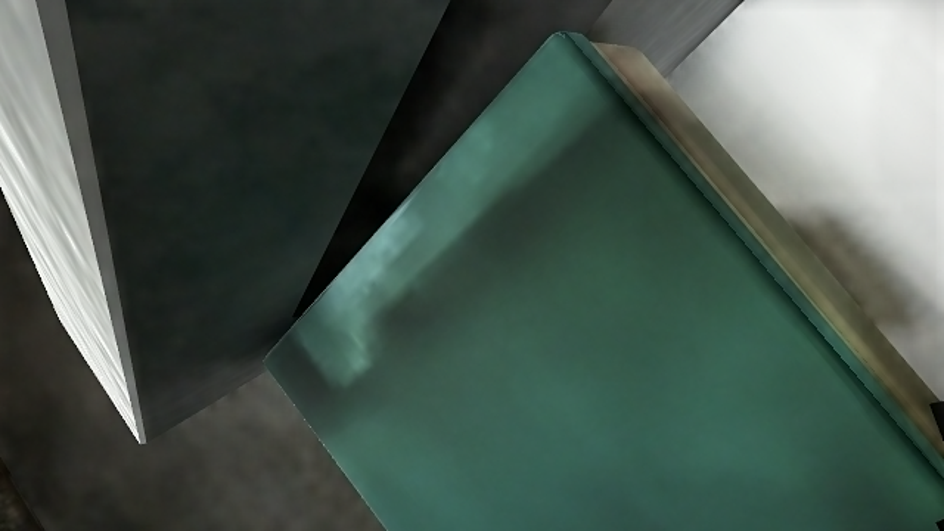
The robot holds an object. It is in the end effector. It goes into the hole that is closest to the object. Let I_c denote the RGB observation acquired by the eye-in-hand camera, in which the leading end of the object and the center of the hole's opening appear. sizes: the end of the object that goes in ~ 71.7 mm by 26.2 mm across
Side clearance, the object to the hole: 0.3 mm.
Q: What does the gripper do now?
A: Roll the object 14° counterclockwise, as seen from its back end. Shift the object 8.0 mm right and 14.6 mm toward the camera. Then slide it straight in.
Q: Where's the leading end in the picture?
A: (416, 220)
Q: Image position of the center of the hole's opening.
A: (443, 156)
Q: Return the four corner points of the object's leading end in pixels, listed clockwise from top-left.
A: (550, 19), (626, 32), (359, 304), (257, 362)
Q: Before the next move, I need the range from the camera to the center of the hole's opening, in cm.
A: 6.3 cm
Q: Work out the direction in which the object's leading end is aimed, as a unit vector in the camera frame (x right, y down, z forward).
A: [-0.62, -0.78, 0.07]
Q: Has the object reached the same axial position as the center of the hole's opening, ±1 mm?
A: yes
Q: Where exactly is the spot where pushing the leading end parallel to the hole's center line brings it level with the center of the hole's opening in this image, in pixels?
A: (413, 217)
